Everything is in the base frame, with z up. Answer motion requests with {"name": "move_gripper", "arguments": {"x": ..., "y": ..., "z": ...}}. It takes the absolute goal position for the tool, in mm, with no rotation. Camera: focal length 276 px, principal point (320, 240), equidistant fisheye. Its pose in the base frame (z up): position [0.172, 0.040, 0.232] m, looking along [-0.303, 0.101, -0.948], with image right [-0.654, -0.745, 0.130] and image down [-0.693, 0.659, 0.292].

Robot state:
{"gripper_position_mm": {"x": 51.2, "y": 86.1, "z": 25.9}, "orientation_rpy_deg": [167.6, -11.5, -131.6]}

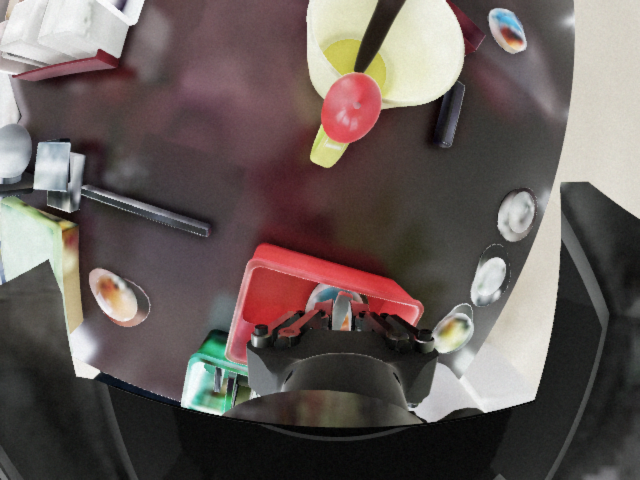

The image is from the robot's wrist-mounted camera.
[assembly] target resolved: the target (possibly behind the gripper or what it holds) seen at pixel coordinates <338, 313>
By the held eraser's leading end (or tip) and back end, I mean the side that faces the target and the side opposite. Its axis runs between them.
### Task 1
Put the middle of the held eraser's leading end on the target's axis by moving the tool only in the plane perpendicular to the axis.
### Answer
{"name": "move_gripper", "arguments": {"x": 39.4, "y": 94.0, "z": 25.9}}
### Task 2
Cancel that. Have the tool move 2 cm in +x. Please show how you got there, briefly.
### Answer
Now at {"x": 51.2, "y": 86.1, "z": 25.9}
Move by {"x": 20.0, "y": 0.0, "z": 0.0}
x: 51.2 + 20.0 = 71.2
y: 86.1 + 0.0 = 86.1
z: 25.9 + 0.0 = 25.9
Final answer: {"name": "move_gripper", "arguments": {"x": 71.2, "y": 86.1, "z": 25.9}}
